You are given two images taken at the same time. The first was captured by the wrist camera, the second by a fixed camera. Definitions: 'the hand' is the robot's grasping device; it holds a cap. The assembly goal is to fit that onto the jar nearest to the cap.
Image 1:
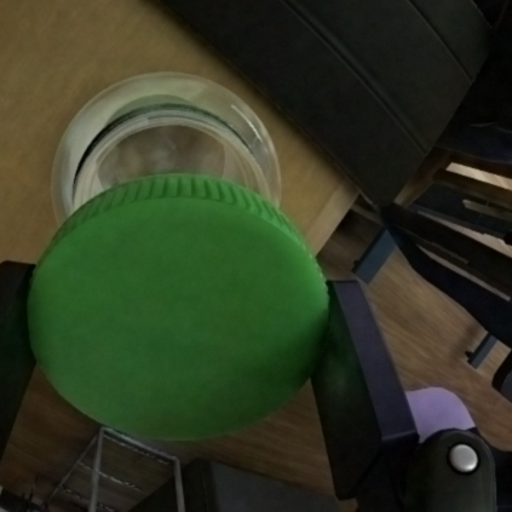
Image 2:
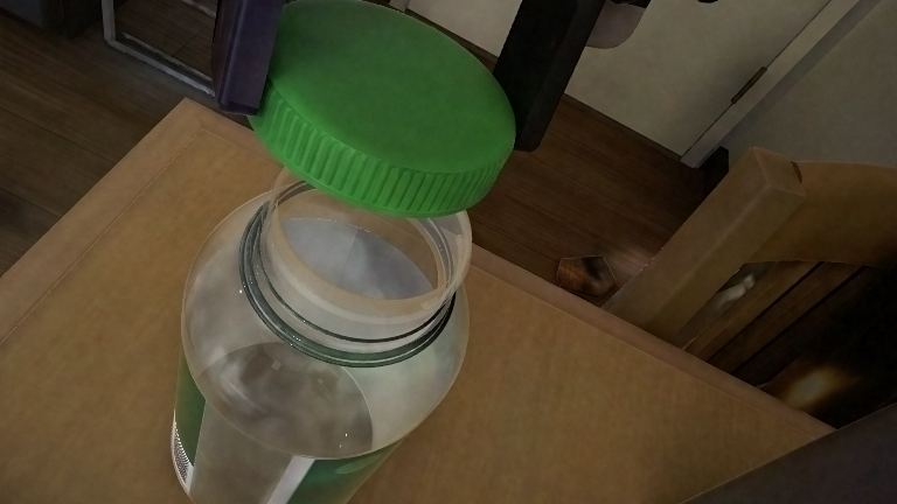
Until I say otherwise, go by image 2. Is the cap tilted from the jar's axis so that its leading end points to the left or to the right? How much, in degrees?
Left, 1°
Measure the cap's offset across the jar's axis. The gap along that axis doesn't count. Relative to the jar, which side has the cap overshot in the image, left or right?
Left
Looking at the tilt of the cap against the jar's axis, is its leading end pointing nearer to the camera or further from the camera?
Nearer
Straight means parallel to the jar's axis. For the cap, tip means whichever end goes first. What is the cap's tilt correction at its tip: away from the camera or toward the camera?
The tip needs 7° away from the camera.
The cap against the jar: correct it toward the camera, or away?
toward the camera
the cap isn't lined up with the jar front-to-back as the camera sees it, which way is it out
back, away from the camera
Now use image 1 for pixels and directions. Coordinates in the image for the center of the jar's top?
[173, 221]
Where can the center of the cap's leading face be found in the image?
[177, 312]
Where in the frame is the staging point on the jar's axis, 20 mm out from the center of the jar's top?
[179, 249]
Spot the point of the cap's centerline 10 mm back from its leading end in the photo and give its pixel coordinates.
[177, 340]
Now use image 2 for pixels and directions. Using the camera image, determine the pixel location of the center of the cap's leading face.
[378, 118]
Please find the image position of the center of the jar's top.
[377, 214]
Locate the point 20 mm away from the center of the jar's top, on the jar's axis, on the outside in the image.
[403, 156]
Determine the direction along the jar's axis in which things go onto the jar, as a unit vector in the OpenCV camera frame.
[-0.36, 0.55, 0.75]
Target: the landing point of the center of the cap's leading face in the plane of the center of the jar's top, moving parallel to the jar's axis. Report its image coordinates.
[362, 161]
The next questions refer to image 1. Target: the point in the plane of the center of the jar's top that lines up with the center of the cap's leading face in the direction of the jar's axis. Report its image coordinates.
[173, 284]
